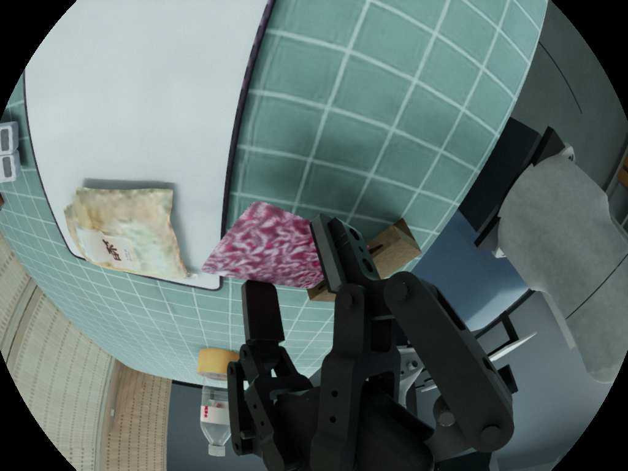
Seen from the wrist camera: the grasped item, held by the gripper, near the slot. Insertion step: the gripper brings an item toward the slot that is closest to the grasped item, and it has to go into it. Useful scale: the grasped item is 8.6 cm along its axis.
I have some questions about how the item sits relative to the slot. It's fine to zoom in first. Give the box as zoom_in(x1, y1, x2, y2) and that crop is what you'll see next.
zoom_in(210, 120, 490, 400)
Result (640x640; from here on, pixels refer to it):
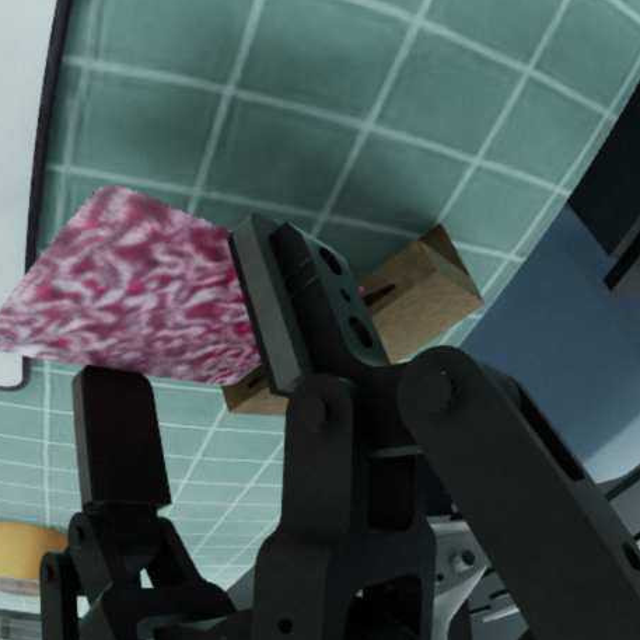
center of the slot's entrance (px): (314, 335)
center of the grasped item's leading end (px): (294, 341)
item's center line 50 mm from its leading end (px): (166, 310)
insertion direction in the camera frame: [0.68, 0.25, 0.69]
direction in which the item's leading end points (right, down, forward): [0.67, 0.24, 0.70]
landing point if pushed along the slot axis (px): (306, 343)
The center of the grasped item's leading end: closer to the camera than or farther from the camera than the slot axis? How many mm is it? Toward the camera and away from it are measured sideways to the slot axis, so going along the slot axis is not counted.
farther, 2 mm
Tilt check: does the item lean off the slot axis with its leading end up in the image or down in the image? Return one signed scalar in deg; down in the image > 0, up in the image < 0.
0
